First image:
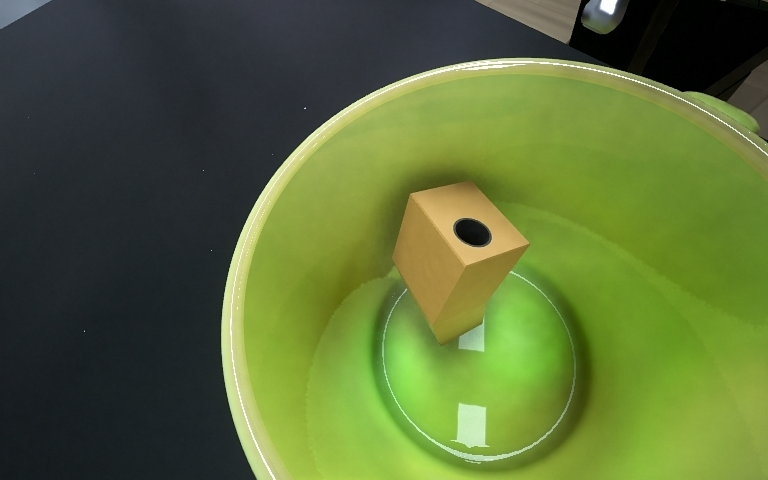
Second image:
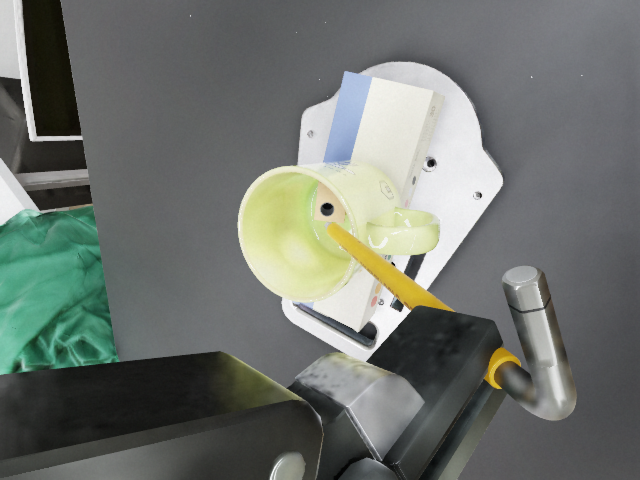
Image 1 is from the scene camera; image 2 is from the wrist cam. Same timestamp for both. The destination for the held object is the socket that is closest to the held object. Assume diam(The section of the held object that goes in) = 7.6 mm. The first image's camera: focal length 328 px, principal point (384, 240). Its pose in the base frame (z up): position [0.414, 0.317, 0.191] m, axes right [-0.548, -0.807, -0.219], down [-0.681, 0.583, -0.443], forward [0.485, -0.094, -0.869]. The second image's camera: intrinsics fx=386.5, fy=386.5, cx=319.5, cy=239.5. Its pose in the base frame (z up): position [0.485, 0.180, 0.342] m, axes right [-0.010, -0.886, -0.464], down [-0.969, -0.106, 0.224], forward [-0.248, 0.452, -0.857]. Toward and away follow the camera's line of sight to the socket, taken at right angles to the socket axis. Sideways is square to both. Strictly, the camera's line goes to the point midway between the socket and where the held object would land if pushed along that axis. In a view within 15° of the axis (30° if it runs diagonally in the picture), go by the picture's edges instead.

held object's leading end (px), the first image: (592, 29)
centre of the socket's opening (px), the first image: (472, 232)
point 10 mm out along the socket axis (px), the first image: (488, 201)
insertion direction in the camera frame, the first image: [-0.15, 0.65, 0.74]
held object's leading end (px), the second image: (328, 225)
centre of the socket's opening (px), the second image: (327, 209)
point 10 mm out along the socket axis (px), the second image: (326, 212)
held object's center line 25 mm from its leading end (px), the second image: (341, 236)
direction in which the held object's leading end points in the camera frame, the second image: [-0.23, -0.24, 0.94]
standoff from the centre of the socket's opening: 43.7 mm
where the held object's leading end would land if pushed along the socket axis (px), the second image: (328, 211)
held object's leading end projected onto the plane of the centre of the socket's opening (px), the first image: (479, 233)
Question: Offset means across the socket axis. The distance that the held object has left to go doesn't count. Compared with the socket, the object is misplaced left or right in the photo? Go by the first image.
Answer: Right
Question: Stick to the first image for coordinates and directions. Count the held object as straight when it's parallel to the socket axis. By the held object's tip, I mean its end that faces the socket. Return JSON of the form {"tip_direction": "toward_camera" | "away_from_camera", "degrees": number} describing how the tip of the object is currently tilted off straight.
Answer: {"tip_direction": "toward_camera", "degrees": 14}
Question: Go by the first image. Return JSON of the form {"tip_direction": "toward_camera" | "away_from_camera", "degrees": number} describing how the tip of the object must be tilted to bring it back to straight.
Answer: {"tip_direction": "away_from_camera", "degrees": 14}
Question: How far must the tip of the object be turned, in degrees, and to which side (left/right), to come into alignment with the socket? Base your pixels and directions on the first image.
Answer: 7 degrees, right
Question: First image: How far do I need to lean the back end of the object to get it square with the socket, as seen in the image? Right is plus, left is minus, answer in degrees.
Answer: -7°
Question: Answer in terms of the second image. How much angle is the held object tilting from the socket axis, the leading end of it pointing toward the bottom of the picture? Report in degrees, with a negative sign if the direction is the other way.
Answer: 0
